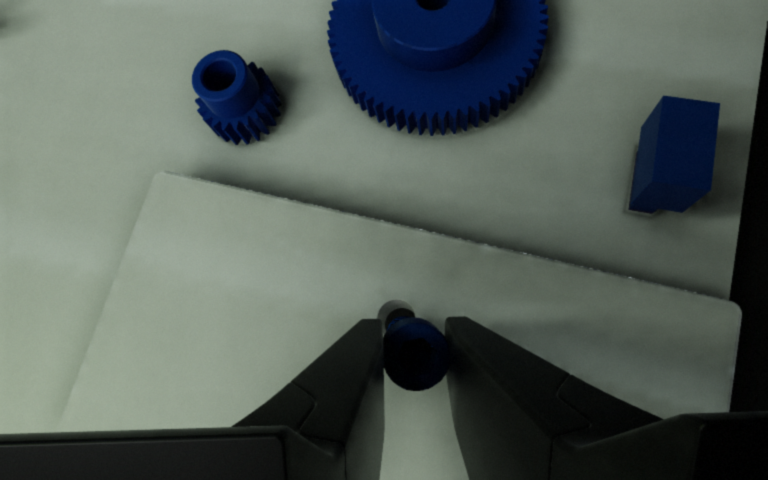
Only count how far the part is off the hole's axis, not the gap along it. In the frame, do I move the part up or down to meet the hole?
up
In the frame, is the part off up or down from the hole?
down
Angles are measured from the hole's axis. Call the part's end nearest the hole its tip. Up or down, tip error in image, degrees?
Up 14°
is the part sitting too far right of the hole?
yes
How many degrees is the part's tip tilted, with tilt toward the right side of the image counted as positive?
-10°
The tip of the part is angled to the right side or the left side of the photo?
It is angled to the left side.
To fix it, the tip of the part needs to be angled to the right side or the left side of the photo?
It needs to be angled to the right side.
